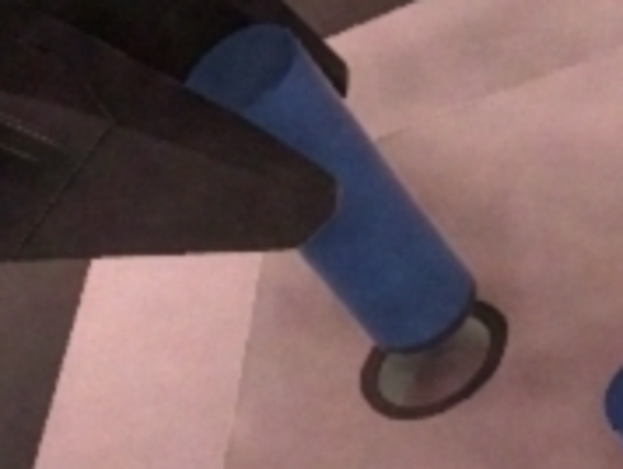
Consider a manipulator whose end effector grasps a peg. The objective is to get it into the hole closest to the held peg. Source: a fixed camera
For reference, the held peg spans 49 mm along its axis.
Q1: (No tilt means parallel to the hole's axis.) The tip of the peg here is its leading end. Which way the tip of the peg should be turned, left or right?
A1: It should be turned to the left.

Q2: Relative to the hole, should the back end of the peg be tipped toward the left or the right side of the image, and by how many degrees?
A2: Toward the right side, 1.9 degrees

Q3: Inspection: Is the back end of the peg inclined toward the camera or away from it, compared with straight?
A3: The back end is inclined 4.1° toward the camera.

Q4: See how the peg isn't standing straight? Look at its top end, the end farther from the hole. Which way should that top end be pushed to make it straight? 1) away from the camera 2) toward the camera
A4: 1

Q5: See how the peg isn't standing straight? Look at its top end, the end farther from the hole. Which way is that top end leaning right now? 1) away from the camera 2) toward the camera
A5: 2

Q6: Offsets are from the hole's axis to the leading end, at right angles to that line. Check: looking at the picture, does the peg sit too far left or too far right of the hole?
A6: Too far right
